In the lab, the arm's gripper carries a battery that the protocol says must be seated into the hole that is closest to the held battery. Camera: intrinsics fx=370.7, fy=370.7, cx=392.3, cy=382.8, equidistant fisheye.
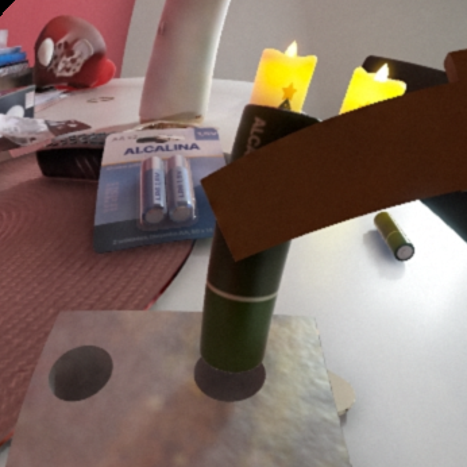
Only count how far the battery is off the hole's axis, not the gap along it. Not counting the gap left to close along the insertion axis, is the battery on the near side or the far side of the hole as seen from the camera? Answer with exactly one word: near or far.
far

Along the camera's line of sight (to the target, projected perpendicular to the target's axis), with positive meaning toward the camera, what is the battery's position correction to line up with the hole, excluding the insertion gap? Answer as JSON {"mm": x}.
{"mm": 0.6}

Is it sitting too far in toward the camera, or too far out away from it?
Too far out away from it

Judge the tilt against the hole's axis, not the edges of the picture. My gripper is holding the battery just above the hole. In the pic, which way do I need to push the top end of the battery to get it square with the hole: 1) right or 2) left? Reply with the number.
2

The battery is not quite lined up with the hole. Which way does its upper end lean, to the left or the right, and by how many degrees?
To the right, 3.6°

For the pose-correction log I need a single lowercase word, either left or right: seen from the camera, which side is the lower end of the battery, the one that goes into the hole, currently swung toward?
left

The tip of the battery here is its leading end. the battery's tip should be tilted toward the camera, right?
no

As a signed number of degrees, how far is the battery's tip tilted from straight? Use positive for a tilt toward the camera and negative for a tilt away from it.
+8.7°

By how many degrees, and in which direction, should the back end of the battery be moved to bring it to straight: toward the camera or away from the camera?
8.7°, toward the camera
